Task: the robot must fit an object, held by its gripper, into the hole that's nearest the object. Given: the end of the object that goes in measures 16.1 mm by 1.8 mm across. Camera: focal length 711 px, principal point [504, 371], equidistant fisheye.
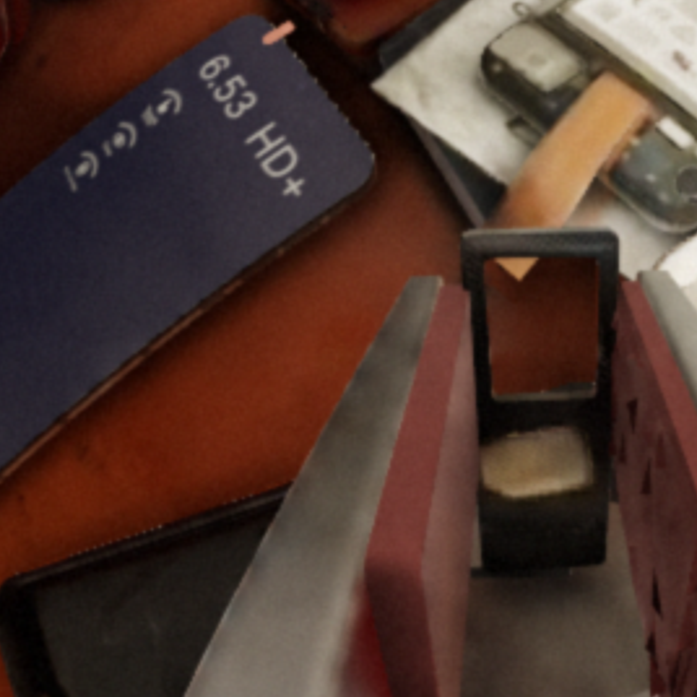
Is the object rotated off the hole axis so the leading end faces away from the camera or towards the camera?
away
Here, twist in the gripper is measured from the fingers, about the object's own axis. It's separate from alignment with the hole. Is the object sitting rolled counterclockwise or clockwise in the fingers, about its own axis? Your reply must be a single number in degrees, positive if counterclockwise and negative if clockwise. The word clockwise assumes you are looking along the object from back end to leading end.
+1
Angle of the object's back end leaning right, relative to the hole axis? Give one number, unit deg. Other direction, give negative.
-1
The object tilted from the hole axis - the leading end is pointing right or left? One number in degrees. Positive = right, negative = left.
+1
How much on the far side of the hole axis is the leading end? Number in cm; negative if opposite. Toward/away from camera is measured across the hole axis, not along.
-0.08
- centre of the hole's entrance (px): [504, 572]
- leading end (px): [543, 566]
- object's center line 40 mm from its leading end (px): [537, 274]
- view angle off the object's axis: 46 degrees
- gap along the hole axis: 0.11 cm
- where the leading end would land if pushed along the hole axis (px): [543, 574]
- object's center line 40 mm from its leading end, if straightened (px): [540, 252]
